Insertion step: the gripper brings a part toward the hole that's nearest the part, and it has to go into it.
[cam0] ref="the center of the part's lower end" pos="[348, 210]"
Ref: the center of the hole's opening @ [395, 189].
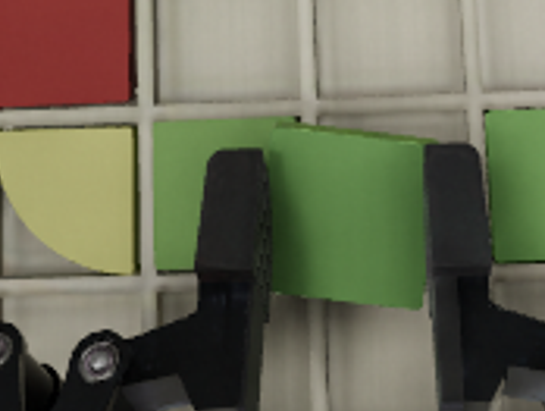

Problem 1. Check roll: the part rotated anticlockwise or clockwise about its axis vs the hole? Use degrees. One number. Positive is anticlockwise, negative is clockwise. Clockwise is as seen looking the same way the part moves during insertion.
-9
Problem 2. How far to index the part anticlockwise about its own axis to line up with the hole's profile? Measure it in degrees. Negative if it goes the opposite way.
9
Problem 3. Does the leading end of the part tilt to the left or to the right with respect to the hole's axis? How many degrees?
Hard to tell from this view: probably between 30° left and 5° right. A closer look or another angle would help.
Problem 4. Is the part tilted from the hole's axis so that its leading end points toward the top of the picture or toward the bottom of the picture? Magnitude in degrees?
Can't tell exactly from this view: somewhere between 39° up and 5° up. I'd look again from closer, or from another side.
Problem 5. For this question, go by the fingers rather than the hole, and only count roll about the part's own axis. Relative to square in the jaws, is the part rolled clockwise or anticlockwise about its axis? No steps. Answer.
Clockwise
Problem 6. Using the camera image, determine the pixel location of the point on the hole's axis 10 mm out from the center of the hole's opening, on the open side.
[395, 197]
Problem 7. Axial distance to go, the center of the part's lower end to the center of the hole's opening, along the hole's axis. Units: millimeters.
Hard to tell when looking along the axis: about 14 to 30 mm. A look from the side would settle it.
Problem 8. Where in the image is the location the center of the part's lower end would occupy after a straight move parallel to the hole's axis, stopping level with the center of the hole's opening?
[353, 194]
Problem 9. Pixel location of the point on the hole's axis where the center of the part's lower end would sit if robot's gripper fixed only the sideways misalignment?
[395, 205]
